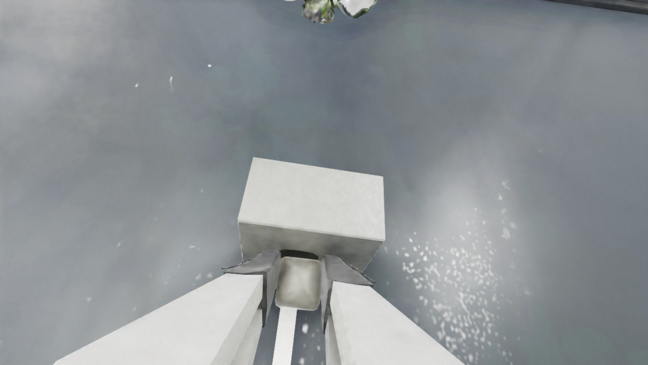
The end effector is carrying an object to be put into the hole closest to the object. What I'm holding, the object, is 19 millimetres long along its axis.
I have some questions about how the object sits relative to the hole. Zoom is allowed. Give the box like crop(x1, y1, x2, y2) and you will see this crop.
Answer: crop(240, 230, 340, 330)
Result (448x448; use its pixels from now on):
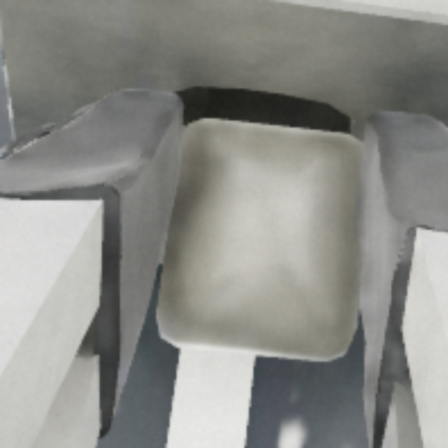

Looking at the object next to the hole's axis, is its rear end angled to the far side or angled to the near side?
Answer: far side

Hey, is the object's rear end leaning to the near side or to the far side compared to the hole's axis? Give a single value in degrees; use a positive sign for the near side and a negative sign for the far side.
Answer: -3

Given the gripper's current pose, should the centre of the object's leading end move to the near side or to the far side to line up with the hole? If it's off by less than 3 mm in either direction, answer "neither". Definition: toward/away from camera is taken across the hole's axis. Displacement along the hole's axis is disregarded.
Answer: neither
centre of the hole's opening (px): [256, 117]
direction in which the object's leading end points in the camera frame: [0.06, -0.84, 0.54]
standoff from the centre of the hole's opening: 1 mm
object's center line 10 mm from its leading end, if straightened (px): [263, 239]
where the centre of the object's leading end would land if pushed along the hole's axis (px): [277, 118]
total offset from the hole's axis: 2 mm
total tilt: 3°
